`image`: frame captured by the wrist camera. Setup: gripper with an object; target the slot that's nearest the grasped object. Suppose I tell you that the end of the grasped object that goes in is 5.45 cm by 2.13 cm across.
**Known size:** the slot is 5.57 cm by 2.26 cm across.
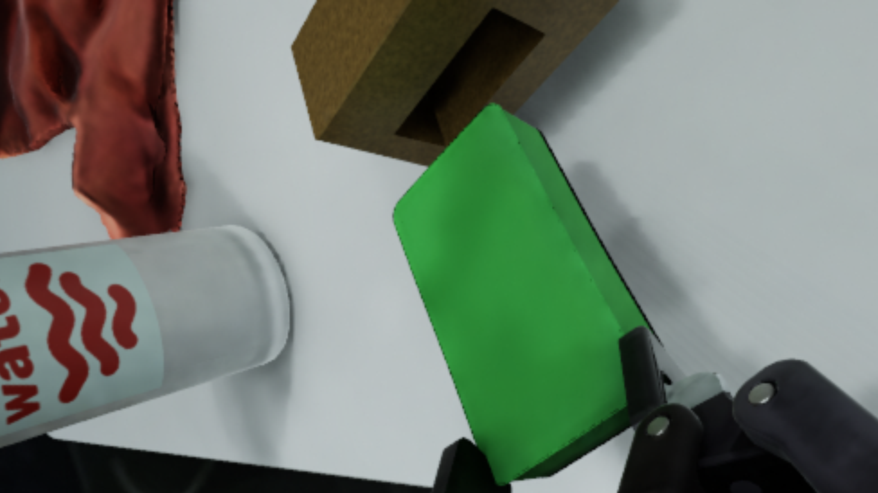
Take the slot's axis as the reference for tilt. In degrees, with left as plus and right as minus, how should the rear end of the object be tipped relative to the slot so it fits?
+4°
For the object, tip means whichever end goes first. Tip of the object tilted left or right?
Left
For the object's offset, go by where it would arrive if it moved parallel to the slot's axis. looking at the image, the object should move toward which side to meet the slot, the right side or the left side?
the right side
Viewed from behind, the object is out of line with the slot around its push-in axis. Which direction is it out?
Clockwise
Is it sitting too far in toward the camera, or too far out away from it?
Too far out away from it
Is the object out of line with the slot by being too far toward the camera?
No
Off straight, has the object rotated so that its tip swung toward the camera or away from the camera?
Away from the camera
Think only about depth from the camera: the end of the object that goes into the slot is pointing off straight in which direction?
Away from the camera
